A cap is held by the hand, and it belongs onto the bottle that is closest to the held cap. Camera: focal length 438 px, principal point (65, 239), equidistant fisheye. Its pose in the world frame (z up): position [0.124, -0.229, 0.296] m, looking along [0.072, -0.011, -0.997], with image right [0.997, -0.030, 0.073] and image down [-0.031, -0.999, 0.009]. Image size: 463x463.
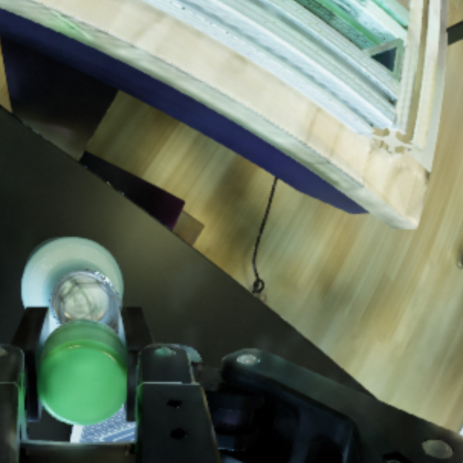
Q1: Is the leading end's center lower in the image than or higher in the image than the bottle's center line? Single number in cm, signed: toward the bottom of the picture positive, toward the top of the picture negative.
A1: 1.24
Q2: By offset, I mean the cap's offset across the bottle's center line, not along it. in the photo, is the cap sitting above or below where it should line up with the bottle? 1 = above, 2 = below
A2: 2
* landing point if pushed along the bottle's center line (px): (80, 353)
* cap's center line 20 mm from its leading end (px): (82, 386)
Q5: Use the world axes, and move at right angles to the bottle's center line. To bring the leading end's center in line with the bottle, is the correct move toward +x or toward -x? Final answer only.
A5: +x
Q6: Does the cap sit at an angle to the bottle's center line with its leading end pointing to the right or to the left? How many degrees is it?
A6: right, 7 degrees
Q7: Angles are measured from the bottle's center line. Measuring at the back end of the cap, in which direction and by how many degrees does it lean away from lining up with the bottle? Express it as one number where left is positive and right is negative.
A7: +7°
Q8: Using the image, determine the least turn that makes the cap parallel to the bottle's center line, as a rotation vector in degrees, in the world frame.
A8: [-4, 7, 0]
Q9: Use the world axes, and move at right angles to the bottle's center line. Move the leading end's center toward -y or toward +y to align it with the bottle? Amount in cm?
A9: +y, 1.23 cm
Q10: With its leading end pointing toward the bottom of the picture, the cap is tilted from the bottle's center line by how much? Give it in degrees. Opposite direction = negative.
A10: -4
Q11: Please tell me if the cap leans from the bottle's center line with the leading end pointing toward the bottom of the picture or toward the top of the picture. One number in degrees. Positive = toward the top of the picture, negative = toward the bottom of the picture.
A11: 4
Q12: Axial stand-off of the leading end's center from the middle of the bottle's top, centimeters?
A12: Can't tell exactly when looking along the axis: roughly 0.30 to 1.70 cm. A side view would help.
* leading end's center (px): (83, 359)
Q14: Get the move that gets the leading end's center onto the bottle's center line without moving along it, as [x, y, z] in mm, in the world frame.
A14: [3.8, 12.3, 0.0]
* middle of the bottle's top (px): (91, 314)
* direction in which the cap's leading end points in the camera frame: [0.05, -0.08, 1.00]
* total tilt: 8 degrees
